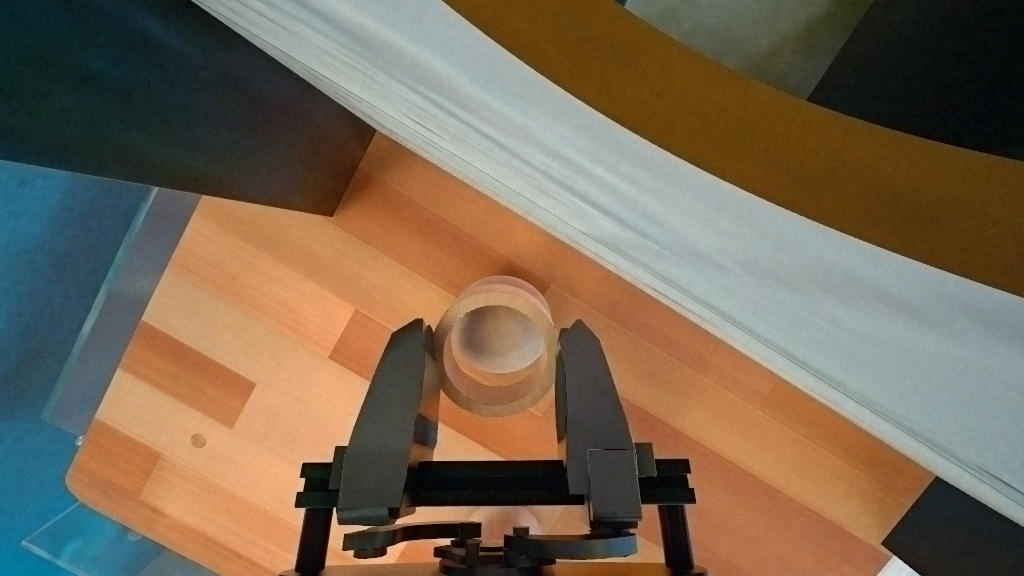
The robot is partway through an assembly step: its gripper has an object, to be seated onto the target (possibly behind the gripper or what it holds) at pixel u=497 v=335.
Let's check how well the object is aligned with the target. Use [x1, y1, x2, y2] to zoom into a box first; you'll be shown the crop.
[400, 270, 590, 460]
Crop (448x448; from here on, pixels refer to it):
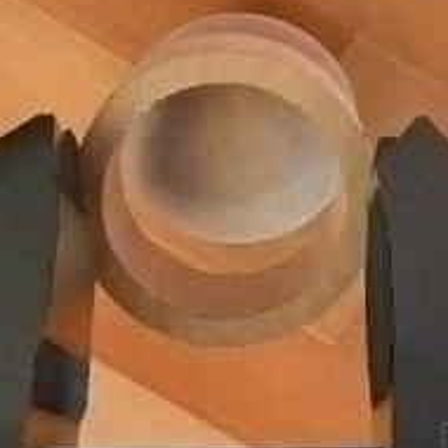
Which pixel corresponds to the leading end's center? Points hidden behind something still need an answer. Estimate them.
[229, 170]
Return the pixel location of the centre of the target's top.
[230, 155]
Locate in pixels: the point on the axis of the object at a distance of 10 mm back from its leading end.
[226, 190]
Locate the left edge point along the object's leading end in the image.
[92, 147]
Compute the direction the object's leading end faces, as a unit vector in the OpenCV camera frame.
[0.01, -0.15, 0.99]
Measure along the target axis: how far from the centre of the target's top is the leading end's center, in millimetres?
9.4 mm
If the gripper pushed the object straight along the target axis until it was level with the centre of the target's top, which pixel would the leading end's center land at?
[232, 154]
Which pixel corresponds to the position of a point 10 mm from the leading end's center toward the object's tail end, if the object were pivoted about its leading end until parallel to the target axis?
[226, 190]
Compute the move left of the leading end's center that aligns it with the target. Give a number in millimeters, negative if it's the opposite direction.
0.2
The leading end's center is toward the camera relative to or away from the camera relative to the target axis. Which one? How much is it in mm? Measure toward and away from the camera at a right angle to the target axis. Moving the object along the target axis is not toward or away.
0.2 mm toward
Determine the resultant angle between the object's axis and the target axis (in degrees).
0.4
